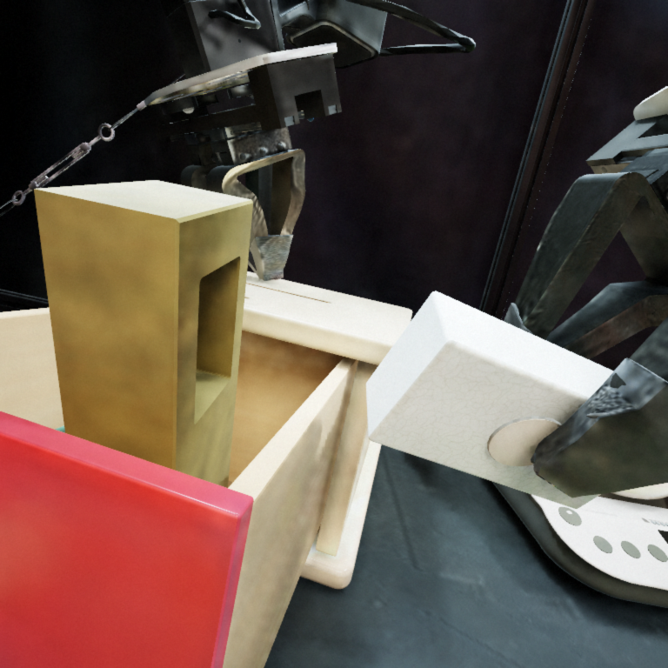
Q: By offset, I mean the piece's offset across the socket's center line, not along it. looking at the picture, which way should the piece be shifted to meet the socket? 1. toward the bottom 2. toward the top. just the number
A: 1
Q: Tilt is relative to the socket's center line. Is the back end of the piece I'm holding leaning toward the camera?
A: No.
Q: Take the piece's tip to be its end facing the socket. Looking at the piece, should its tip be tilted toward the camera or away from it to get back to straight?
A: away
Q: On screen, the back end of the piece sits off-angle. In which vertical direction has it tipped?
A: Down
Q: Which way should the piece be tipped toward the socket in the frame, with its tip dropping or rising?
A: dropping
